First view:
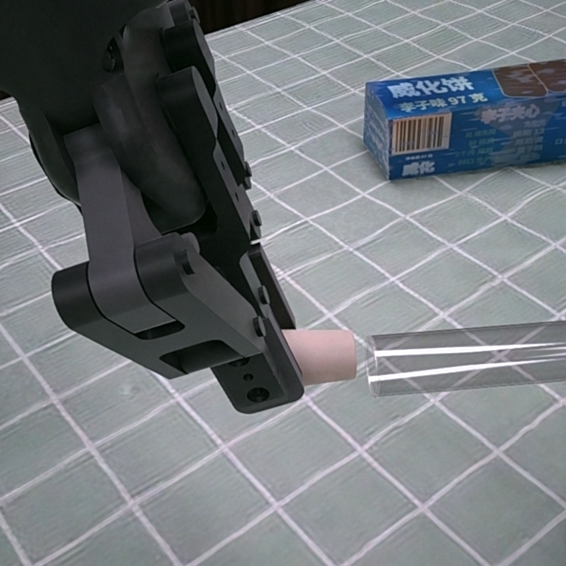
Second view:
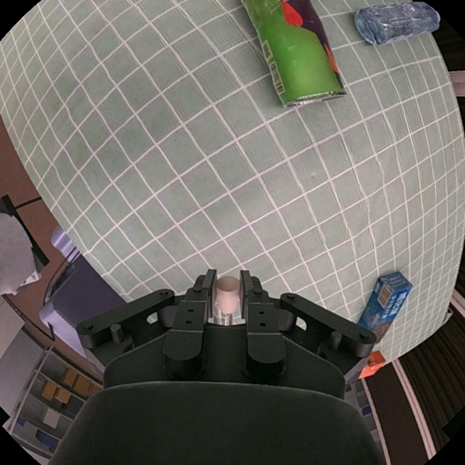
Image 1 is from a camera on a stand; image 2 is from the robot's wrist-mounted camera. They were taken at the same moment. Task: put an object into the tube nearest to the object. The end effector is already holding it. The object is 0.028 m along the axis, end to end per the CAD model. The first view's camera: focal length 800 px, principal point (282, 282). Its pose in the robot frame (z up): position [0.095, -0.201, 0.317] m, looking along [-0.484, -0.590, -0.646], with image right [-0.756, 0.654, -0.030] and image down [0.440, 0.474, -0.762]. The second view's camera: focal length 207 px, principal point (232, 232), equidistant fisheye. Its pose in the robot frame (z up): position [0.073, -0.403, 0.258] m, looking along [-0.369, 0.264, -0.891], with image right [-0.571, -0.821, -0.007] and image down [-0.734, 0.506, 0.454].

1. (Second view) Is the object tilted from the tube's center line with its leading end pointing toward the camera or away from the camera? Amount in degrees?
away, 0.1°

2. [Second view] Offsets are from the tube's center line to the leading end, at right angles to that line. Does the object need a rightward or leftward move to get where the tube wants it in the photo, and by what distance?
Leftward, 4 mm

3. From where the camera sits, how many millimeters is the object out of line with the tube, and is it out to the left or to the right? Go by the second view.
4 mm, to the right

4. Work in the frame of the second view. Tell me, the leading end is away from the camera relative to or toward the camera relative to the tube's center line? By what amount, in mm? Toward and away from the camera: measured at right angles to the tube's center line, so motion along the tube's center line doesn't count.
toward, 2 mm

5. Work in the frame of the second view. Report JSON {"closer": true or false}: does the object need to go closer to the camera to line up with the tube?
{"closer": false}

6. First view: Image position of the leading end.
(353, 354)

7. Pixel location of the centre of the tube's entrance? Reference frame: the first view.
(369, 366)

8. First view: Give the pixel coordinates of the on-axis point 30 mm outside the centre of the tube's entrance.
(273, 374)

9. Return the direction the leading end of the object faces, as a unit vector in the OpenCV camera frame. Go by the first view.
[1.00, -0.06, 0.05]

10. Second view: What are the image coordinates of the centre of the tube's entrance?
(222, 309)

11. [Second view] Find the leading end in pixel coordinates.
(227, 307)

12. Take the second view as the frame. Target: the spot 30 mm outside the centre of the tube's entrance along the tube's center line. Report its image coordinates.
(222, 283)

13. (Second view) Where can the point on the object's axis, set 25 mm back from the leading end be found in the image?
(228, 285)

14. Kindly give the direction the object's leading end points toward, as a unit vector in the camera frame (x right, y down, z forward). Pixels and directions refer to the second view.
[-0.03, 0.88, 0.47]

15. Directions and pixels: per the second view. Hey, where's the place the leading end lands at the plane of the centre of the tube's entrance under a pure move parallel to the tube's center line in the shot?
(227, 310)

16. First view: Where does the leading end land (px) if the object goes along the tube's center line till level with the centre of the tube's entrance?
(367, 353)

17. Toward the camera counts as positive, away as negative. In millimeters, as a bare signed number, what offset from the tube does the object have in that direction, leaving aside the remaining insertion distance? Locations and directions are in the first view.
-2

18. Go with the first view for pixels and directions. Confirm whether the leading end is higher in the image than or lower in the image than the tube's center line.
higher
